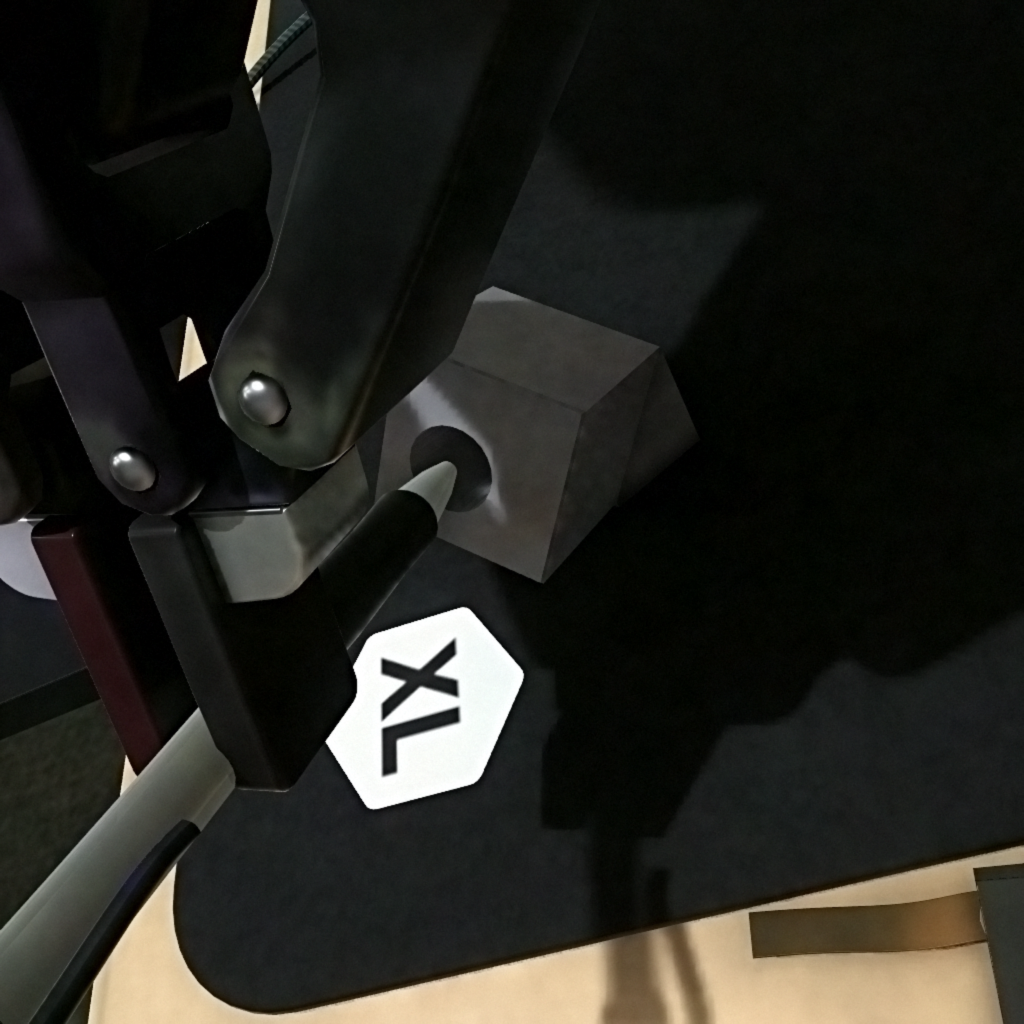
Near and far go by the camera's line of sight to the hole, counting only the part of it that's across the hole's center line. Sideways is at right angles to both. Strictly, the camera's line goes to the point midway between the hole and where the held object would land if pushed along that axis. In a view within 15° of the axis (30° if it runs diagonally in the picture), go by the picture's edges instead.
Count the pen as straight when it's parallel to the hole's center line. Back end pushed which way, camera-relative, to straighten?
Away from the camera.
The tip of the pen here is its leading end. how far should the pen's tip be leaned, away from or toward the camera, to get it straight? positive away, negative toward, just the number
-2°
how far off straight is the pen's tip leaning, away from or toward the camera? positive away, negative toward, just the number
+2°
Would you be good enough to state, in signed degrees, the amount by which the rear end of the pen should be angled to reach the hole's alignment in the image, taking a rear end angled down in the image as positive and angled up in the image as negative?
-7°
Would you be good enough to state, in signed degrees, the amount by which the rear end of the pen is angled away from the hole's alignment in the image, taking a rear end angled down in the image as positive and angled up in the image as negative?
+7°
